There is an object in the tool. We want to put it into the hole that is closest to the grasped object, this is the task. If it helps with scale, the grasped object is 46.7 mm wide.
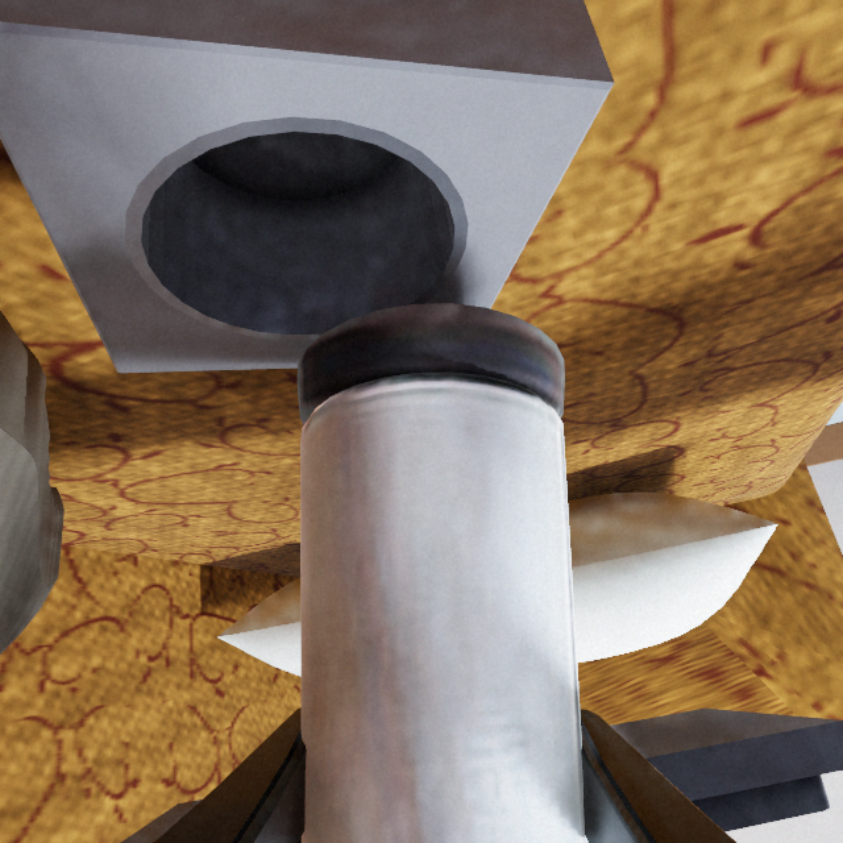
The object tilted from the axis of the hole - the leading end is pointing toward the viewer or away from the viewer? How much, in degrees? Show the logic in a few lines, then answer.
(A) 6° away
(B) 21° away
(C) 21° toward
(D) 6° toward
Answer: If it were straight, the object would be seen about 65° from end-on
It's seen about 59° from end-on
Its back end leans 65 - 59 = 6° toward the viewer, so its leading end points away from the viewer
Answer: A
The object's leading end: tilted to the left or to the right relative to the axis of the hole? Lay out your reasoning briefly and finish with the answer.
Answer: Leading end at (430, 384)
50 mm back along its center line: (441, 690)
If it were straight, that would be at (481, 687)
The difference has a component of 42.1 px to the left
At about 6.92 px/mm, that's 42.1 / 6.92 = 6.1 mm
Its back end leans asin(6.1 / 50) = 7° that way, so its leading end points to the right
Answer: right
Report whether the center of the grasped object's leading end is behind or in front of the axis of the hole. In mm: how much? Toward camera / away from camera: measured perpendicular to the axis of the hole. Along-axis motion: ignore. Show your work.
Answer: Leading end at (430, 384), hole at (306, 255)
Gap along the axis ≈ 17.8 mm
Pushed straight in, it lands at (416, 301)
Its miss has a component of 57.5 px away from the viewer
Scale that way ≈ 3.42 px/mm
Offset = 57.5 / 3.42 = 16.8 mm
Answer: behind, 16.8 mm
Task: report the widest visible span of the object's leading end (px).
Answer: 267 px
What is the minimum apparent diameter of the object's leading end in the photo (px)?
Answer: 138 px
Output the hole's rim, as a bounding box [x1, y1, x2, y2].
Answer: [141, 132, 453, 334]
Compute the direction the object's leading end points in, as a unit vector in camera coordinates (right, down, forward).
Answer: [-0.02, -0.89, 0.46]
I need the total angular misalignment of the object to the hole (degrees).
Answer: 8°
